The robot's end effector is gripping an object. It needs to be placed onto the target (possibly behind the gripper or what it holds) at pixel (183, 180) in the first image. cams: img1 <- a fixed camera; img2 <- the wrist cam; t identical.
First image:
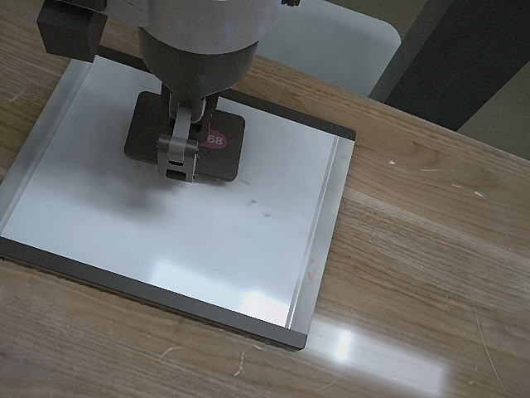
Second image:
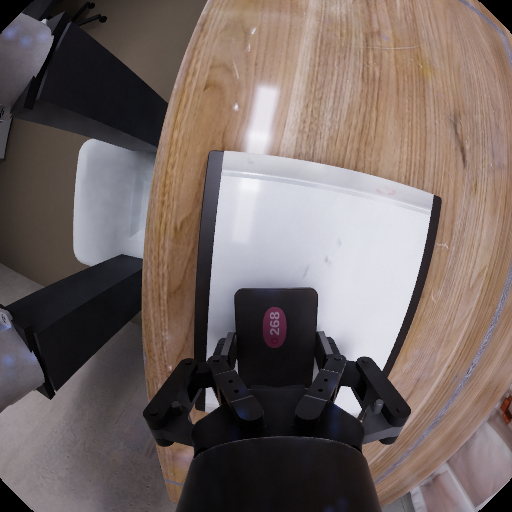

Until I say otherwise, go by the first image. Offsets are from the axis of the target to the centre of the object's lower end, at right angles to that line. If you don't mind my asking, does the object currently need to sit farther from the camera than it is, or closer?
closer
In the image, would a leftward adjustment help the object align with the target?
Yes
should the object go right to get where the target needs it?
no
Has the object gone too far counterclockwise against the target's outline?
Yes
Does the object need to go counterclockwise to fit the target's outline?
No
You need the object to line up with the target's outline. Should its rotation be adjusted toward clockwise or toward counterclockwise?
It should be adjusted toward clockwise.
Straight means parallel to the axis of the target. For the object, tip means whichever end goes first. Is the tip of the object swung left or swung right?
It's swung left.
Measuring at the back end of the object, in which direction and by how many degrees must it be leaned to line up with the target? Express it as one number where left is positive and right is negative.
+7°
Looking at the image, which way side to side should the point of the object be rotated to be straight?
Right
